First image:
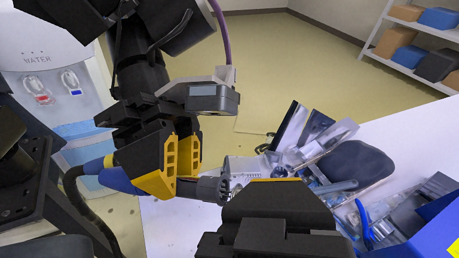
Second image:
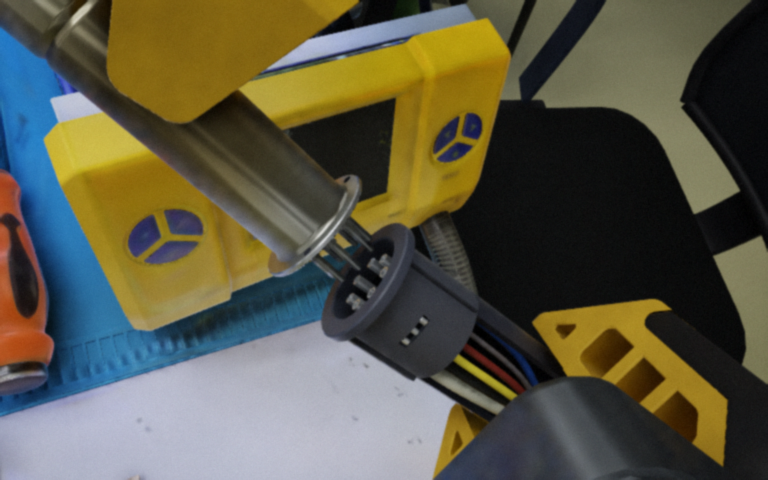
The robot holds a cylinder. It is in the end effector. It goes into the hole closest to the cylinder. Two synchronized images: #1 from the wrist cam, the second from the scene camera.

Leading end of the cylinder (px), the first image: [225, 197]
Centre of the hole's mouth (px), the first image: [224, 190]
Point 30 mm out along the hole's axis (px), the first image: [254, 193]
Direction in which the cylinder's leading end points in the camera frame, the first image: [-0.88, 0.05, 0.47]
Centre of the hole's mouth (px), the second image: [361, 277]
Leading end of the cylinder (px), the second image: [354, 260]
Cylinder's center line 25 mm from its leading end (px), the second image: [274, 189]
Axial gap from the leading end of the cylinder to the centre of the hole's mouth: 1.5 mm
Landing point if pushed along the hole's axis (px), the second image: [359, 263]
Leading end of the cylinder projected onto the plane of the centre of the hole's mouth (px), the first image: [223, 197]

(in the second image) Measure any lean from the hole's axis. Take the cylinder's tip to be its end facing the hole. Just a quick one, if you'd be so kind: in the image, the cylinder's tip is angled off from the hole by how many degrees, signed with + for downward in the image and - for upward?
+6°

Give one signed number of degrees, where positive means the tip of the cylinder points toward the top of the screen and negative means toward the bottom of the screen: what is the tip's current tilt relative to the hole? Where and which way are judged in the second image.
-6

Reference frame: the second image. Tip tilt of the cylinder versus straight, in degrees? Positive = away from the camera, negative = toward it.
+4°

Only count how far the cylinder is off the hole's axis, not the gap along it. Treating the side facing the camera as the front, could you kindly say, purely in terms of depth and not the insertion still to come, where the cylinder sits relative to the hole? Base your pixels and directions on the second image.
Behind it

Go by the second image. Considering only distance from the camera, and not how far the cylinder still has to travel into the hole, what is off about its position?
It is too far from the camera
